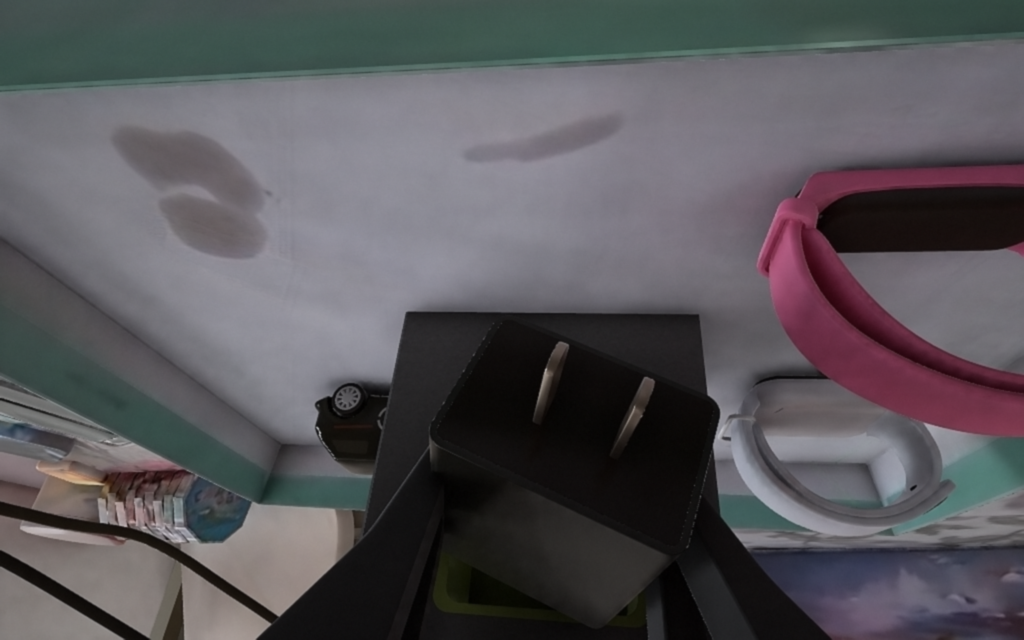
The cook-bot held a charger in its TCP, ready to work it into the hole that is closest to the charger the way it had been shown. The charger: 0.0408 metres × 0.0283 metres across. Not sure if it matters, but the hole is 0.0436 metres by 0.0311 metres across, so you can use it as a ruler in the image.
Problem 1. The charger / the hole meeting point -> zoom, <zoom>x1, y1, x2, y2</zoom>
<zoom>300, 170, 770, 640</zoom>
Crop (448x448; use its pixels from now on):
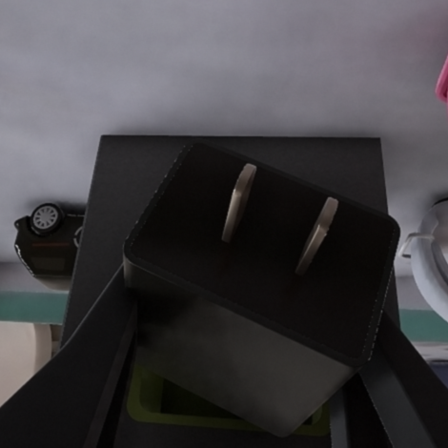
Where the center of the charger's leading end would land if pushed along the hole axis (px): (229, 347)
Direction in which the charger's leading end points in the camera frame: [-0.09, 0.62, 0.78]
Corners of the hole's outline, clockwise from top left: (153, 283), (318, 291), (322, 426), (137, 411)
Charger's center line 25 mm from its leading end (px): (243, 300)
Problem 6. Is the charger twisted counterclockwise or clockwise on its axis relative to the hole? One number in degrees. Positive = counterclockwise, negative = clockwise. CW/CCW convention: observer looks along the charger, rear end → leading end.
-20
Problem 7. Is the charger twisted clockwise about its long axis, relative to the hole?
Yes
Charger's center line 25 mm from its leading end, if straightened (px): (220, 316)
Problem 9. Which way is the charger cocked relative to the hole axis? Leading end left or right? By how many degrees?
11° left
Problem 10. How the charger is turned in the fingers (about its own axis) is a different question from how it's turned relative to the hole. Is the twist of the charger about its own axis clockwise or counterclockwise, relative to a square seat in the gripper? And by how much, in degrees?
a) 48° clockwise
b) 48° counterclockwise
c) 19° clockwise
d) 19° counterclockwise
c
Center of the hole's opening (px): (231, 349)
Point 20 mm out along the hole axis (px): (226, 331)
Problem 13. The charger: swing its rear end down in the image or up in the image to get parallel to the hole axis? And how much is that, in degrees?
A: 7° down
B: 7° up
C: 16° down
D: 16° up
A
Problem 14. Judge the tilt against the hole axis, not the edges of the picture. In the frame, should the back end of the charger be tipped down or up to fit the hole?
down
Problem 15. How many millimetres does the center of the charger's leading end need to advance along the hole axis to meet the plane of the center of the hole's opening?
Hard to tell when looking along the axis: about 0 to 11 mm. A side view would help.
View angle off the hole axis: 11°
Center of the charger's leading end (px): (227, 341)
